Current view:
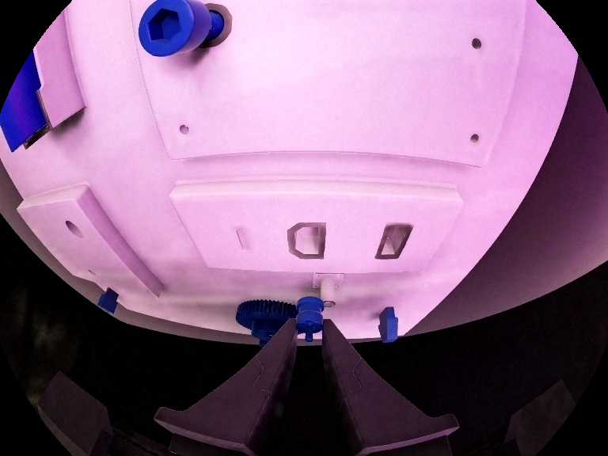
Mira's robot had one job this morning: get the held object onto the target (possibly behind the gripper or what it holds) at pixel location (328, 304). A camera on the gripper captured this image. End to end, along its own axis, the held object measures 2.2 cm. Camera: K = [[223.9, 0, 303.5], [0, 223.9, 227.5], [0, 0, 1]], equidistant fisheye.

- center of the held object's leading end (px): (310, 303)
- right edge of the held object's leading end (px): (324, 303)
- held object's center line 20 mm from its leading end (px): (308, 336)
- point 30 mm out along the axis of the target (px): (328, 357)
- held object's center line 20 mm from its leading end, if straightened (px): (309, 339)
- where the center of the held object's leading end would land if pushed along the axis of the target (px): (310, 300)
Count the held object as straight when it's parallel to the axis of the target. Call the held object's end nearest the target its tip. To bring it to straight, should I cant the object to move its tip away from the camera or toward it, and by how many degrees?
Tip toward the camera, 12°
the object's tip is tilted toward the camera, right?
no
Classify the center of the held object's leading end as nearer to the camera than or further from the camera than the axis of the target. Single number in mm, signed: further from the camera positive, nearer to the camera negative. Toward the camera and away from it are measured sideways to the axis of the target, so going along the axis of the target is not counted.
-6.0
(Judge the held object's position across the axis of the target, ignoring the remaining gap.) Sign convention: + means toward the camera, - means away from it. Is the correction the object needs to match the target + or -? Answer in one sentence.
The correction is -.
